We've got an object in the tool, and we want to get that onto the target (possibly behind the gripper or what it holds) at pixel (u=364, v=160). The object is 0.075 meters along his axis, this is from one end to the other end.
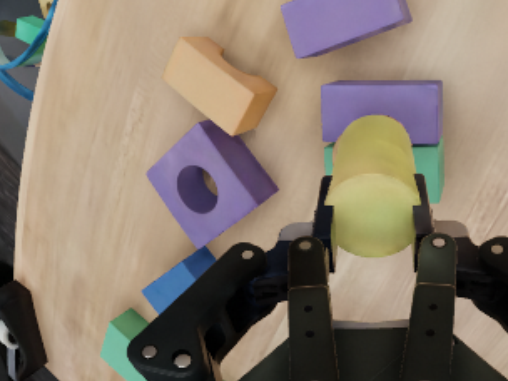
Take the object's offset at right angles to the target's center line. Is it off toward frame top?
Yes
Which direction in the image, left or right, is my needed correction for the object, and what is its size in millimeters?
Left, 7.7 mm
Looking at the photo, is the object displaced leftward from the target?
No
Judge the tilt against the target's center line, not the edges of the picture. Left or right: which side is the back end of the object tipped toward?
Right
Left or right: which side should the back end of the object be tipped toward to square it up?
Left
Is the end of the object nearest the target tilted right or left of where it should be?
left
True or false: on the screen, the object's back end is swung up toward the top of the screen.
False
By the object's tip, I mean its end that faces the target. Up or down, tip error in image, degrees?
Up 8°
